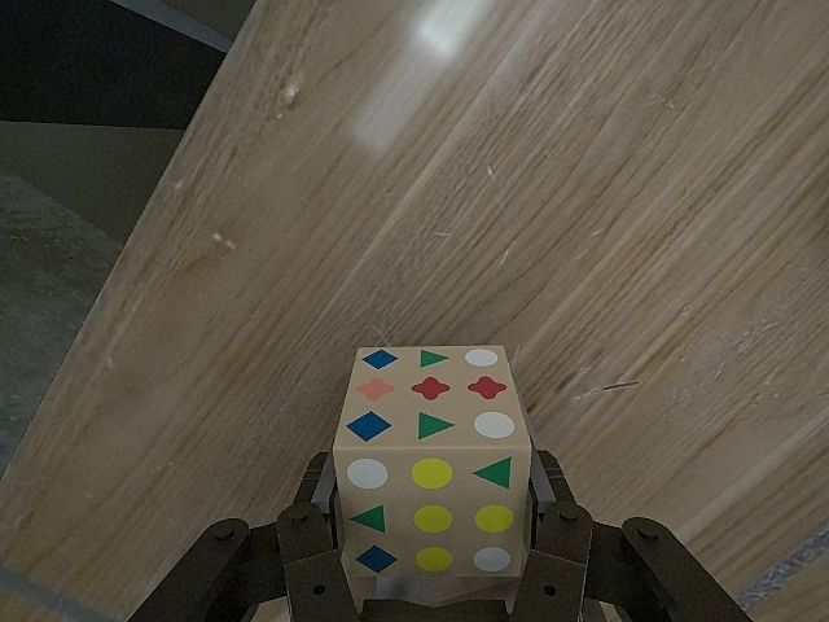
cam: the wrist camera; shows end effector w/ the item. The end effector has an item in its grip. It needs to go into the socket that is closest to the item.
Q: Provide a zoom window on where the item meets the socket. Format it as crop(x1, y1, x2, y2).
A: crop(260, 272, 610, 622)
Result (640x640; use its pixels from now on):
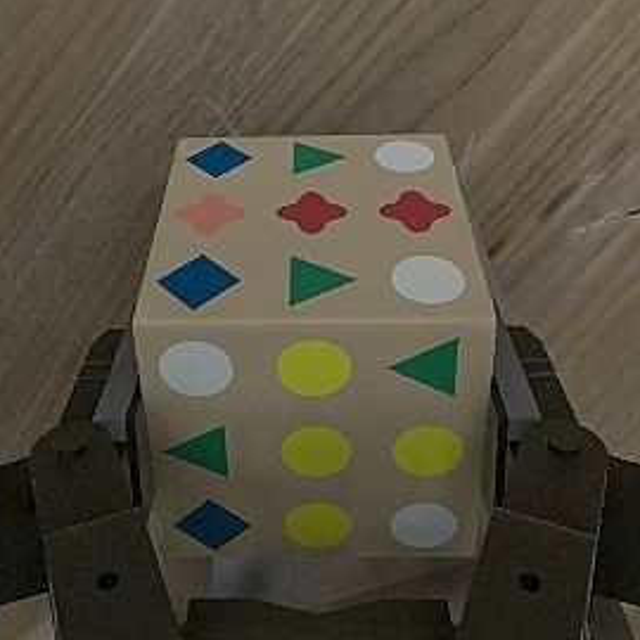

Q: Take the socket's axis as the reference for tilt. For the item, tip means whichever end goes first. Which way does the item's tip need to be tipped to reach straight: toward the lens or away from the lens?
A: Toward the lens, by 13°.
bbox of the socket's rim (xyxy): [205, 338, 511, 636]

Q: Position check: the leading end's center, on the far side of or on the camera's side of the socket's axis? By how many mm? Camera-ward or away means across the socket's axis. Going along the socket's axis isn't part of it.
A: camera's side, 3.5 mm

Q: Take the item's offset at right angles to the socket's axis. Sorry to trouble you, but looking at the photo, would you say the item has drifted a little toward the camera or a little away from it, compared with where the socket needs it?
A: toward
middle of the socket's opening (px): (345, 468)
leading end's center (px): (316, 433)

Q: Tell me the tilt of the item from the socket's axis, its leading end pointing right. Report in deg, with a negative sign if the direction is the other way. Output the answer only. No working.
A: -17

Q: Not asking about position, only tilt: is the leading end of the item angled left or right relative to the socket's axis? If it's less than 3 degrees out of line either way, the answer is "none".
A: left

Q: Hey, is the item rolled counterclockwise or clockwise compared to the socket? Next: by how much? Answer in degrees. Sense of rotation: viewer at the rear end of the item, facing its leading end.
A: clockwise, 2 degrees
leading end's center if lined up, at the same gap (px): (320, 418)
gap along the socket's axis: 14.9 mm
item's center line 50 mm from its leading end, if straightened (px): (221, 240)
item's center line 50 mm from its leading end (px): (312, 241)
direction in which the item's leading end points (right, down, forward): [0.03, 0.90, 0.44]
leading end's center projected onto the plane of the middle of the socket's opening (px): (342, 484)
